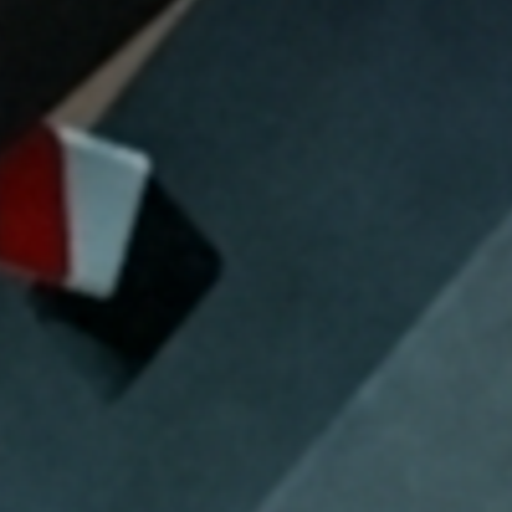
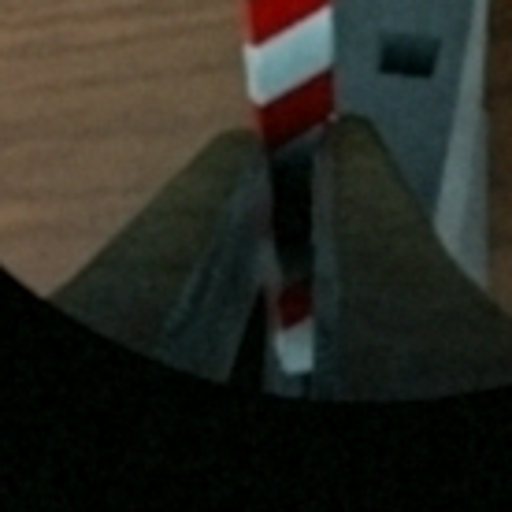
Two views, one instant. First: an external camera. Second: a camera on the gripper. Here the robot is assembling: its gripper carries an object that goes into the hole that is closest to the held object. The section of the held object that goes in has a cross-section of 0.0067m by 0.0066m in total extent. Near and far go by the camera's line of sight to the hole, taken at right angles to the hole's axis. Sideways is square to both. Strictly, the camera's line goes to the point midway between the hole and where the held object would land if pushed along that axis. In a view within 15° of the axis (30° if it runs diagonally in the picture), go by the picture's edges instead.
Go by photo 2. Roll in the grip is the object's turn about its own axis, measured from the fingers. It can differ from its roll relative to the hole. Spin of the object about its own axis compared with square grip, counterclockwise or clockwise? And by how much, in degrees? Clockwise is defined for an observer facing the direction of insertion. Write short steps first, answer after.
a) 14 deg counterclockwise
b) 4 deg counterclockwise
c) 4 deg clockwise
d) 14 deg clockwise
Across its leading end, its midline runs from x=278, y=352 to x=341, y=339
Square in the fingers, that would run from x=278, y=346 to x=342, y=345
So it's rolled about 14° counterclockwise
=> a
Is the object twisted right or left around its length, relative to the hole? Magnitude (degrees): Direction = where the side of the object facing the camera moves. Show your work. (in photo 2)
Across its leading end, its midline runs from x=278, y=352 to x=341, y=339
Matched to the hole, that would run from x=278, y=342 to x=341, y=350
So it's rolled about 25° right
=> 25 deg right
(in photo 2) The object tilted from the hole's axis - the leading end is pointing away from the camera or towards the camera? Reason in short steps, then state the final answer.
If it were straight, the object would be seen about 36° from end-on
It's seen about 42° from end-on
Its tail end leans 42 - 36 = 6° away from the camera, so its leading end points towards the camera
=> Towards
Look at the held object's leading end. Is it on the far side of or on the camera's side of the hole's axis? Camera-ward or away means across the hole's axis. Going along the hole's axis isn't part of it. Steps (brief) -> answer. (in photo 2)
Photo 2: leading end at x=310, y=346, hole at x=330, y=361
Photo 1: leading end at x=88, y=216, hole at x=122, y=282
Let g be the gap along the axis, d the offset away from photo 2's camera, and s the offset to the right in photo 2
s ≈ -2.0 mm
In photo 2 it looks 1.7 mm out along the axis: 0.57 g + 0.82 d + 0.01 s = 1.7
In photo 1 it looks -2.0 mm across the axis (down is positive): 1.0 d - 0.04 s = -2.0
Solving: g = 6.0 mm, d = -2.1 mm
=> Camera's side
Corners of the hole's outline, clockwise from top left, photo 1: x=134, y=154, x=230, y=265, x=109, y=413, x=19, y=298
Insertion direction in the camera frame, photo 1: [0.56, 0.23, 0.80]
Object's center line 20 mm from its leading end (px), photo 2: x=299, y=197
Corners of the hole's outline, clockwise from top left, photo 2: x=297, y=320, x=380, y=332, x=365, y=406, x=277, y=392
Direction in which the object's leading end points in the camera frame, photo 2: [0.03, 0.83, 0.55]
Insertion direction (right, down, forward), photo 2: [0.03, 0.76, 0.64]
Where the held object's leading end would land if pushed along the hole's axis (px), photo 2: x=313, y=380
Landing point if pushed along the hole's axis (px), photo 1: x=168, y=258
